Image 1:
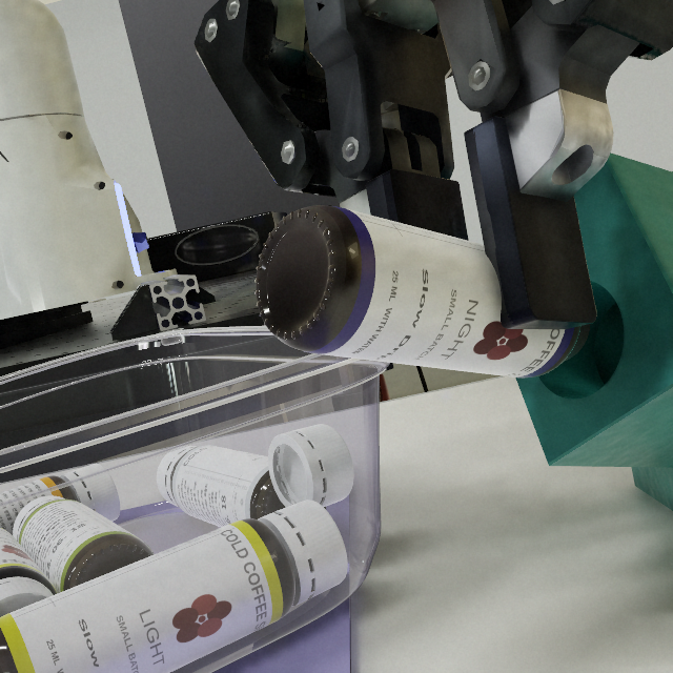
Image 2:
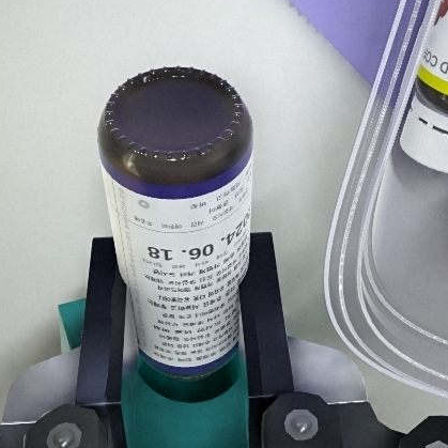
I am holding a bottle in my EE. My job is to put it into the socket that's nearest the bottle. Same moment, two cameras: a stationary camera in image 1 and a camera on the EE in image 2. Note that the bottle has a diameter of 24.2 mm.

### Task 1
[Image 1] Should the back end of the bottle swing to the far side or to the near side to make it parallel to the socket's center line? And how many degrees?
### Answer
7 deg to the far side
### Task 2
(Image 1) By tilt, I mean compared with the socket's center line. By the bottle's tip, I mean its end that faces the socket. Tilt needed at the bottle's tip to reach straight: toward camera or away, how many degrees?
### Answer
Toward, 7°
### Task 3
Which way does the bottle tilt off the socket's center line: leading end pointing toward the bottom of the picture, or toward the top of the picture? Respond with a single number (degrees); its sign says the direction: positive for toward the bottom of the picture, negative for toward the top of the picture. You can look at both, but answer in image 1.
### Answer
2
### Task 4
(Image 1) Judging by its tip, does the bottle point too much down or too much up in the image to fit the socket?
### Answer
down
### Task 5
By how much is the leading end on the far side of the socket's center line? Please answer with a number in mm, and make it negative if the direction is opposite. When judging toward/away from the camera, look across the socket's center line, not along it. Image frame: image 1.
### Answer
0
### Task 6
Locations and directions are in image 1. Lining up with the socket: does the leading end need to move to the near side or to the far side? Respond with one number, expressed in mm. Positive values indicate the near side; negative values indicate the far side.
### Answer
0
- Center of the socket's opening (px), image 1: (574, 339)
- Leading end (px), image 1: (557, 324)
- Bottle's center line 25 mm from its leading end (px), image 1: (479, 309)
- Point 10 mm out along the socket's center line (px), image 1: (541, 334)
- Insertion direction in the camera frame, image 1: [0.83, 0.09, 0.55]
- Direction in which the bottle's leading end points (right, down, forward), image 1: [0.76, 0.10, 0.64]
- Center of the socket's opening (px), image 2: (190, 348)
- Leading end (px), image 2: (190, 347)
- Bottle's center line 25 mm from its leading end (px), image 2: (185, 281)
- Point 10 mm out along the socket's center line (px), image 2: (193, 325)
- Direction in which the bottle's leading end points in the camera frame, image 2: [-0.02, 0.69, 0.72]
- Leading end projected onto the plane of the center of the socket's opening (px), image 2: (188, 359)
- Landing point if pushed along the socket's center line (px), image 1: (574, 326)
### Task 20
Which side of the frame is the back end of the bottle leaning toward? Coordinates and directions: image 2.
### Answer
Left
